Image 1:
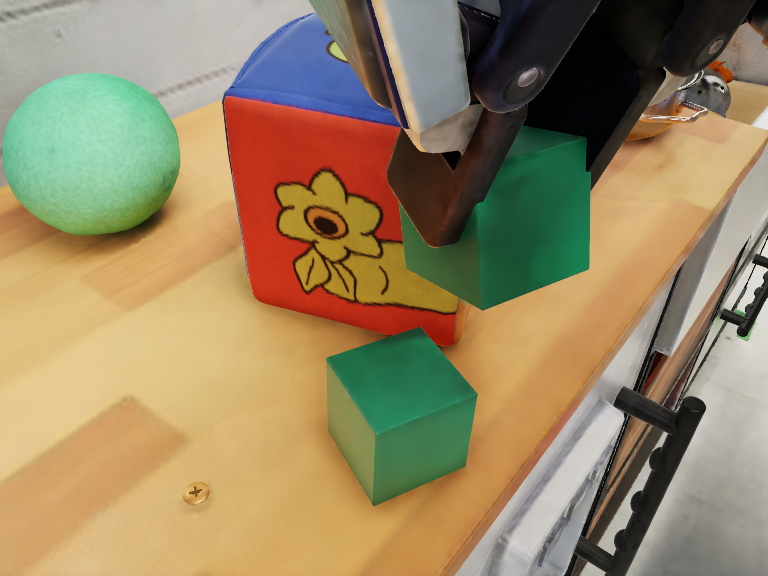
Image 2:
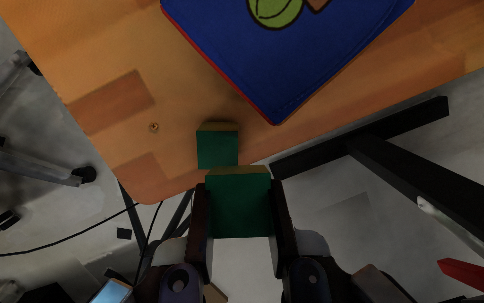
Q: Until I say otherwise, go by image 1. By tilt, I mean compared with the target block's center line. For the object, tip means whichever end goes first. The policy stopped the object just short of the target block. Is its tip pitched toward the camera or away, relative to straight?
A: Its tip is pitched toward the camera.
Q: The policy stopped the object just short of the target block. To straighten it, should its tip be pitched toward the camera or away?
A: Its tip should be pitched away from the camera.
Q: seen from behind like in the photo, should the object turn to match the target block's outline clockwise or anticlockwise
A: clockwise
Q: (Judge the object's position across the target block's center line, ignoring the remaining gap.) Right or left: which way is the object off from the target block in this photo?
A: It's off to the right.
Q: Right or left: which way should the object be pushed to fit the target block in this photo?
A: It should be pushed to the left.
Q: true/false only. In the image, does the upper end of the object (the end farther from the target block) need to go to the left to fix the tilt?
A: false
